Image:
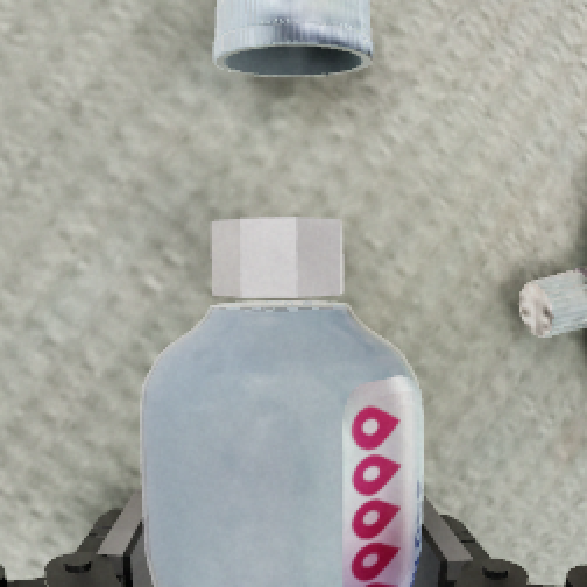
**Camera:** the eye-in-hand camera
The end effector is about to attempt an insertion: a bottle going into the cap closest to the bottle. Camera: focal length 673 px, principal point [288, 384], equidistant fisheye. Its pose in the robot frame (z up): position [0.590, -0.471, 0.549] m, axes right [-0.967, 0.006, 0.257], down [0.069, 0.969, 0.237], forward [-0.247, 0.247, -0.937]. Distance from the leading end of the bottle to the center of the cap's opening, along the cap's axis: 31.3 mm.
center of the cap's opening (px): [293, 61]
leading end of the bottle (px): [278, 220]
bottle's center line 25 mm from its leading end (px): [279, 352]
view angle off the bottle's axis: 88°
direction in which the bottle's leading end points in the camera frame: [0.00, -0.98, -0.20]
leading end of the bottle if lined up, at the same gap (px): [293, 219]
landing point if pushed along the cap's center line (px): [278, 56]
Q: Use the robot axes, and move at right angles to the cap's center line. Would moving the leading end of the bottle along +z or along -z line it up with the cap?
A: -z
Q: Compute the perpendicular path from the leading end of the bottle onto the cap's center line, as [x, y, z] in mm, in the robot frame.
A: [-3.8, 0.0, -3.2]
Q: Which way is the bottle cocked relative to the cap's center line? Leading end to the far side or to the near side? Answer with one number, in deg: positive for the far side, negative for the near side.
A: 3
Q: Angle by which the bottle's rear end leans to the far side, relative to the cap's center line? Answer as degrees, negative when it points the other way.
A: -3
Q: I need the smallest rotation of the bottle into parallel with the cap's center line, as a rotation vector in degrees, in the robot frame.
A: [-3, 0, 1]
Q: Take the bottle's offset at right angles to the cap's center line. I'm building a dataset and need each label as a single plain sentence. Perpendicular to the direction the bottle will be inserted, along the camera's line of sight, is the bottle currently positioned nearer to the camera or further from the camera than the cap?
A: It is positioned nearer to the camera.
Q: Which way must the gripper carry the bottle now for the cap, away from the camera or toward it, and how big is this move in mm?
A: Away from the camera, 4.0 mm.
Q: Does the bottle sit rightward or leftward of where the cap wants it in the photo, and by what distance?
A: Leftward, 2.8 mm
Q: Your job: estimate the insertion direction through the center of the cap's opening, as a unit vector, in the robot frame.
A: [0.00, -1.00, 0.01]
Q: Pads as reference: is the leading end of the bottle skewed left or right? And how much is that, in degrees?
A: 1° left
